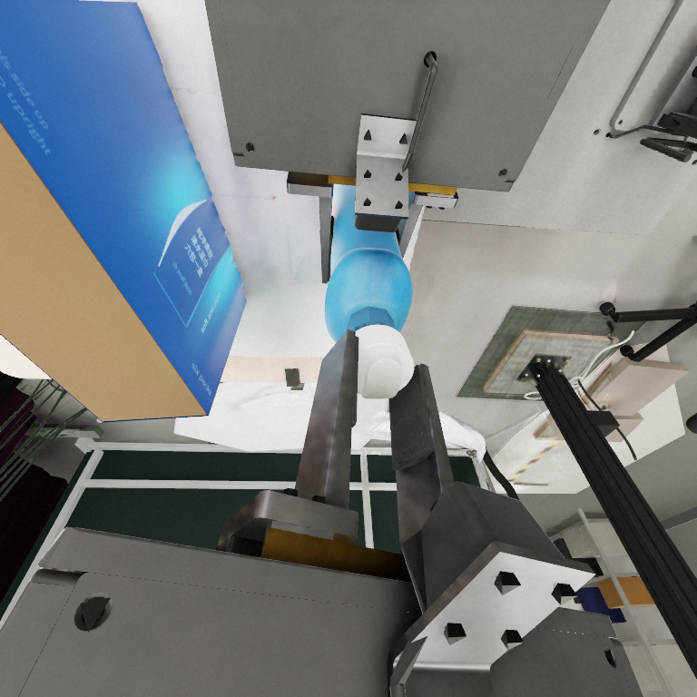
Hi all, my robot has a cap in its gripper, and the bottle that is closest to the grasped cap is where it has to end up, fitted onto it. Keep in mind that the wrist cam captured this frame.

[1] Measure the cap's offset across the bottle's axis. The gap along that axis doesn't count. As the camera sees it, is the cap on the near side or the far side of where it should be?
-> the near side
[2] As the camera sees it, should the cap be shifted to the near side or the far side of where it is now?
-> the far side
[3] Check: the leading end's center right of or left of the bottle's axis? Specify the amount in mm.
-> right, 0.6 mm
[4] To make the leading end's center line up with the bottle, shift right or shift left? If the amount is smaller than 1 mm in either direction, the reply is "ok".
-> ok
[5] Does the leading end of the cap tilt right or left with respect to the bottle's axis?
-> left
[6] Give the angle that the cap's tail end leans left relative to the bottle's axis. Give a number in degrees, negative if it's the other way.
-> -3.4
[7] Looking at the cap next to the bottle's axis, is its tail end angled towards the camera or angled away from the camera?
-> towards
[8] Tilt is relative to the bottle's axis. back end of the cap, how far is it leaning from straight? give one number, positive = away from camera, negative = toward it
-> -9.8°
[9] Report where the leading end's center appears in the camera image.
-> [374, 351]
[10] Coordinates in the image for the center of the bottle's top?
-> [372, 339]
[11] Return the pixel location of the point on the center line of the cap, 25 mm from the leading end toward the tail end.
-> [382, 385]
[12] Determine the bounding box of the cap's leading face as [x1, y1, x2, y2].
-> [343, 324, 406, 375]
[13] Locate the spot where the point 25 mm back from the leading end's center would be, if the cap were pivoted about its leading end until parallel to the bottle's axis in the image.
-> [379, 392]
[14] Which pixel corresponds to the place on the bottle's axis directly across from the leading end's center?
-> [374, 359]
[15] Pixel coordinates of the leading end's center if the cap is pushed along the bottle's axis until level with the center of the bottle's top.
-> [372, 331]
